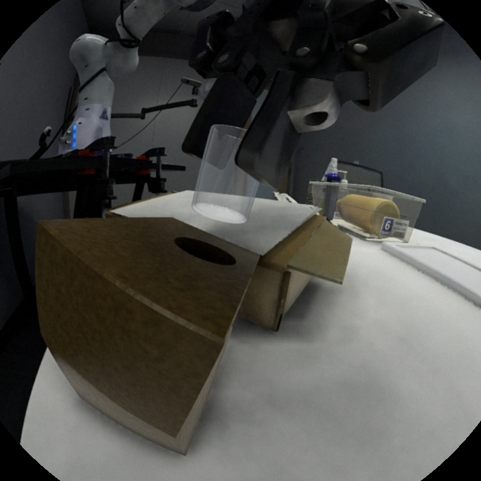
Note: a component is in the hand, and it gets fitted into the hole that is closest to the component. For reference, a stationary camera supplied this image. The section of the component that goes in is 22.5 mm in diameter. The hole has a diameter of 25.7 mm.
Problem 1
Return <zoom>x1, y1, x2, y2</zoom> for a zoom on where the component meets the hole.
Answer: <zoom>130, 100, 330, 300</zoom>
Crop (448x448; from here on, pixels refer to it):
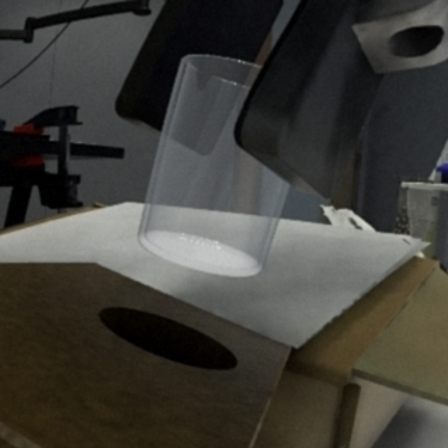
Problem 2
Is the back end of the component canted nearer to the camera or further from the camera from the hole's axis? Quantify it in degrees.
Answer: nearer, 8°
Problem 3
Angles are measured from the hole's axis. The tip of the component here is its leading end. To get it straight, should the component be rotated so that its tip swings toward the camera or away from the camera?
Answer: Toward the camera
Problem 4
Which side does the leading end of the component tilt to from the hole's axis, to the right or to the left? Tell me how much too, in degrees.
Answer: right, 6°
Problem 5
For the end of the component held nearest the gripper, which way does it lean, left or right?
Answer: left
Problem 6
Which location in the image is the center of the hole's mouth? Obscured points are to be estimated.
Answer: (169, 336)
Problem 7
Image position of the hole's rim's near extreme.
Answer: (161, 357)
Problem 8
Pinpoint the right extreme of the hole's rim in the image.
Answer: (237, 361)
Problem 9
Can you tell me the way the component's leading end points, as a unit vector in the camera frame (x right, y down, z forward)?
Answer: [-0.28, 0.91, 0.31]
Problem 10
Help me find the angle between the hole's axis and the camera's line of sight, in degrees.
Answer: 75°
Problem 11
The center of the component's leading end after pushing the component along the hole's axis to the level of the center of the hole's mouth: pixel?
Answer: (169, 335)
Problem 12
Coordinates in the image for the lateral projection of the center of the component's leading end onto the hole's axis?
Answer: (199, 255)
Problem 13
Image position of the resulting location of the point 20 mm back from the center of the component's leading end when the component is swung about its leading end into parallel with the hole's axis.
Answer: (243, 146)
